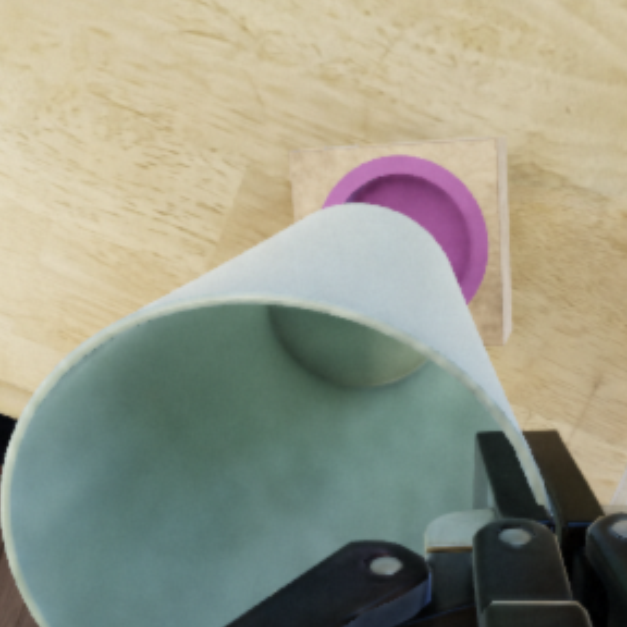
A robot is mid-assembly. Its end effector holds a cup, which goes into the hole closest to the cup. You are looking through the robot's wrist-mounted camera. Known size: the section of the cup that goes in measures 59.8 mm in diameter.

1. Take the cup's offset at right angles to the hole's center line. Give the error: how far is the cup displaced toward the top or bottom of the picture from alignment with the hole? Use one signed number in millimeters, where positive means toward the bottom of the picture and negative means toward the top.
-8.8 mm
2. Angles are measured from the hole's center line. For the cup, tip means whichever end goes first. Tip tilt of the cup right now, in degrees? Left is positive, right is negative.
+9°
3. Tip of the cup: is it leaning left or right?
Left.
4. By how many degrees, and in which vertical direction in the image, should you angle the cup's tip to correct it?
7° down
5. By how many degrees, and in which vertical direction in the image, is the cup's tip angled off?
7° up
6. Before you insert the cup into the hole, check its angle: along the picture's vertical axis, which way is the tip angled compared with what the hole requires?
Up
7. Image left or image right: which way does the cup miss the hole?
Image right
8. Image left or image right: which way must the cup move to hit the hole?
Image left
